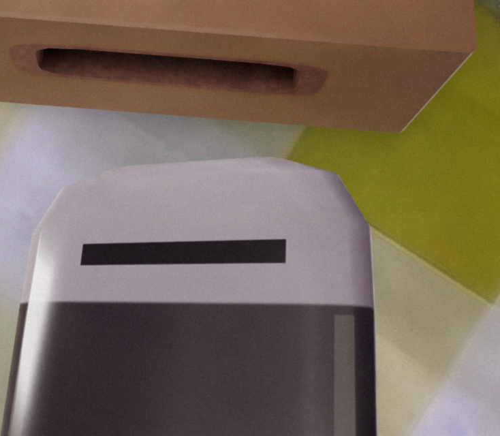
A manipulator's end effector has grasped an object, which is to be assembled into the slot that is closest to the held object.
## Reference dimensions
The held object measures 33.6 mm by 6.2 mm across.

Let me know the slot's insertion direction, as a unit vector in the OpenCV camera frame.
[0.08, -0.95, 0.30]
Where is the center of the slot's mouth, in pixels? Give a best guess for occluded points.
(167, 70)
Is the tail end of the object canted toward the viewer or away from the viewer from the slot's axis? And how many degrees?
toward, 1°
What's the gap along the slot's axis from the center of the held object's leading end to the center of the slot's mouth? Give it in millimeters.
20.0 mm
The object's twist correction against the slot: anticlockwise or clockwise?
The twist correction is clockwise.
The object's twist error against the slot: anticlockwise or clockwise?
The twist error is anticlockwise.
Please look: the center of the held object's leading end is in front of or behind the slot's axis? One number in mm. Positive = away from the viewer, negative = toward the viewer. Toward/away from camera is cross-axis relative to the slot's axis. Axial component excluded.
-16.0
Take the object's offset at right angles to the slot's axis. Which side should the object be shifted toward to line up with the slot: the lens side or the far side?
the far side
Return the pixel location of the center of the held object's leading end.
(195, 169)
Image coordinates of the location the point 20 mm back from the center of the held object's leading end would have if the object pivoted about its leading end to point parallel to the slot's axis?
(182, 373)
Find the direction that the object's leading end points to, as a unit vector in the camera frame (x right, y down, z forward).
[0.09, -0.94, 0.32]
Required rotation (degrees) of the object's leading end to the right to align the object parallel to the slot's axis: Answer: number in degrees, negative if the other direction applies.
-1
